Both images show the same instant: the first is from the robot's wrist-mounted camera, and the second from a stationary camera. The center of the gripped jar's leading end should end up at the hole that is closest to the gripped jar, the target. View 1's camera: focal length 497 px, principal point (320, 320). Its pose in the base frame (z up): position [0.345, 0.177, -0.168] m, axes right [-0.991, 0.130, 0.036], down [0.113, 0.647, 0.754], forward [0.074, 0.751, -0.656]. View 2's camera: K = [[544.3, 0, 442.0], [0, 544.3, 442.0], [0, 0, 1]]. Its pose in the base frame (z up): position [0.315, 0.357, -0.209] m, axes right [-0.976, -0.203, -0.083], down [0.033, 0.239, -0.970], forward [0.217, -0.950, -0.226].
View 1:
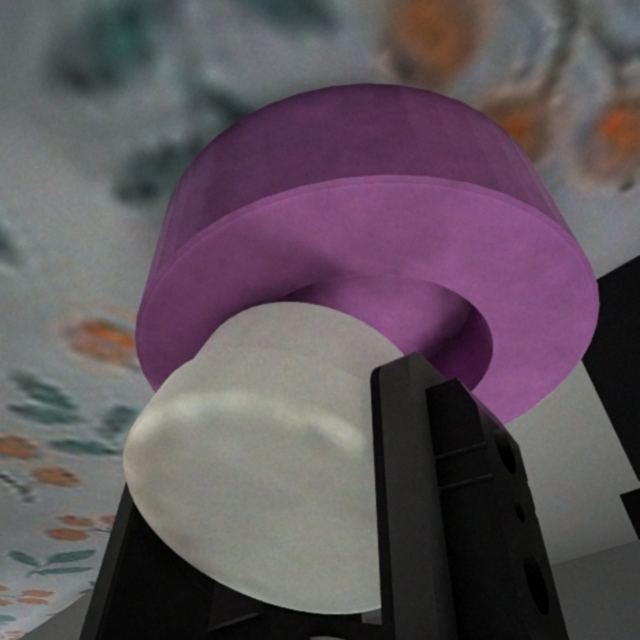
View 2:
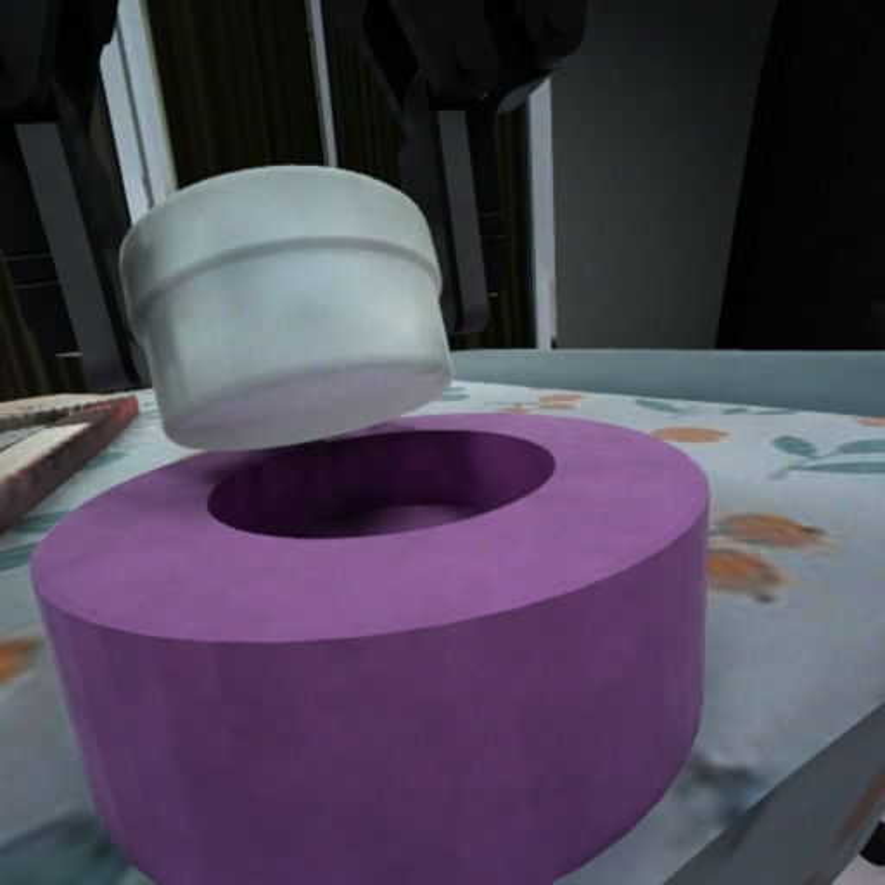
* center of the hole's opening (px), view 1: (364, 369)
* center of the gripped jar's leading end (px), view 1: (312, 403)
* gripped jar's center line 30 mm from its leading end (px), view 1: (268, 526)
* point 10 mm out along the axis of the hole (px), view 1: (368, 407)
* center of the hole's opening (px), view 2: (385, 468)
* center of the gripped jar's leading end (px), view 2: (321, 416)
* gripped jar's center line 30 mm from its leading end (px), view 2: (284, 260)
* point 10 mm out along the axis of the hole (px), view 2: (379, 411)
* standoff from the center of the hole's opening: 9.1 mm
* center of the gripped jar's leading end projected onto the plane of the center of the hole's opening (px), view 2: (328, 465)
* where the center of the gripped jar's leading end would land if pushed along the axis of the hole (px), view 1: (311, 368)
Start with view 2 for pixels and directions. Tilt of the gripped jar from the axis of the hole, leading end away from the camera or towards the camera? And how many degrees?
towards, 20 degrees
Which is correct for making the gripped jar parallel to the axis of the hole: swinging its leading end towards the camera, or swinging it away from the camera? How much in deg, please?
away, 20 degrees
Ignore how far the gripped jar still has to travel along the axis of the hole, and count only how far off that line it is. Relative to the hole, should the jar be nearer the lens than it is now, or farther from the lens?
Nearer
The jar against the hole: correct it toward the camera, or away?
toward the camera
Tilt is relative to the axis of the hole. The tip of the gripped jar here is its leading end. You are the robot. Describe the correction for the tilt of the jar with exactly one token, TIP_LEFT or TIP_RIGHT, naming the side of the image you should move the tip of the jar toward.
TIP_LEFT
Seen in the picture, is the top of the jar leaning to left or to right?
left
